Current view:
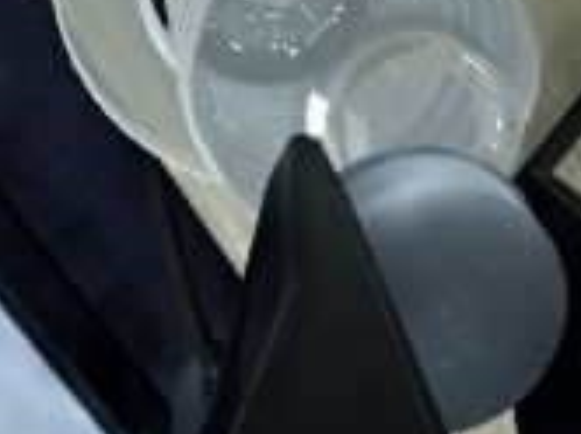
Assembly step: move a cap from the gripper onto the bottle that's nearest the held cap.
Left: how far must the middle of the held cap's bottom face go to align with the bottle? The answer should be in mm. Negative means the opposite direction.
-9.0
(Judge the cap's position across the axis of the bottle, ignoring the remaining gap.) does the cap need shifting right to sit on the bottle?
yes
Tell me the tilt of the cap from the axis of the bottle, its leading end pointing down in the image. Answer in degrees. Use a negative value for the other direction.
-2
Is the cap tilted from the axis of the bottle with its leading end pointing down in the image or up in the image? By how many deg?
2 degrees up
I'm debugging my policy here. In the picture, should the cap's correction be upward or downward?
Upward
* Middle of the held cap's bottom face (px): (412, 267)
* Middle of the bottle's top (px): (434, 140)
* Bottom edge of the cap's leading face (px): (409, 387)
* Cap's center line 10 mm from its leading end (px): (438, 309)
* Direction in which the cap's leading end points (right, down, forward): [-0.18, -0.19, 0.97]
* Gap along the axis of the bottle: 23.1 mm
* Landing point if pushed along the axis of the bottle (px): (367, 199)
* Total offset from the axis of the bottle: 11.8 mm
